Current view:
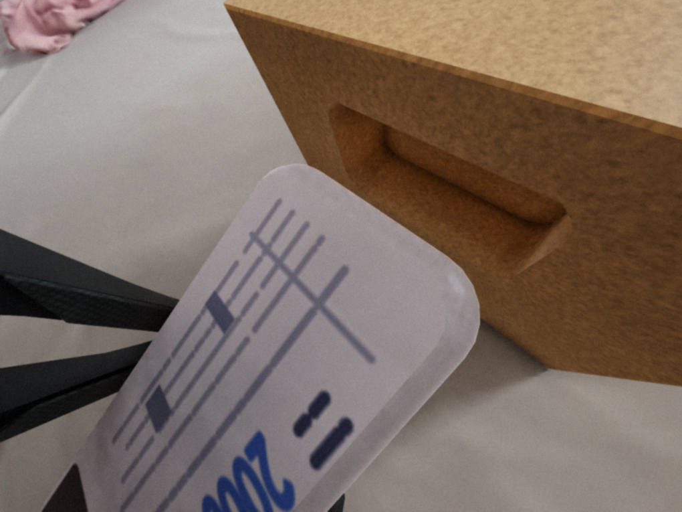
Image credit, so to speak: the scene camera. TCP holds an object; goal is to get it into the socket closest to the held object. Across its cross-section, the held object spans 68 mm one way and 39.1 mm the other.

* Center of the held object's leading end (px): (386, 221)
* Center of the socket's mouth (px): (417, 194)
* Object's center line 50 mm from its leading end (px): (286, 351)
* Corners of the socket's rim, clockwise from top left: (320, 95), (598, 220), (504, 283), (350, 184)
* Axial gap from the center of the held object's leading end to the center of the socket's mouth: 14.0 mm
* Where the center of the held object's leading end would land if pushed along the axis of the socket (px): (418, 187)
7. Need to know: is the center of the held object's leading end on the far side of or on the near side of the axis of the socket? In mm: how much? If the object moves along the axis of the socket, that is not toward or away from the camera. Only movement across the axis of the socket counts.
Near side, 3.0 mm
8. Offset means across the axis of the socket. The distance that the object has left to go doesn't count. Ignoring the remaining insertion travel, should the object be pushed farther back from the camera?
Yes.
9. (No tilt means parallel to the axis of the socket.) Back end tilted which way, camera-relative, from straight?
Away from the camera.
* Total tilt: 15°
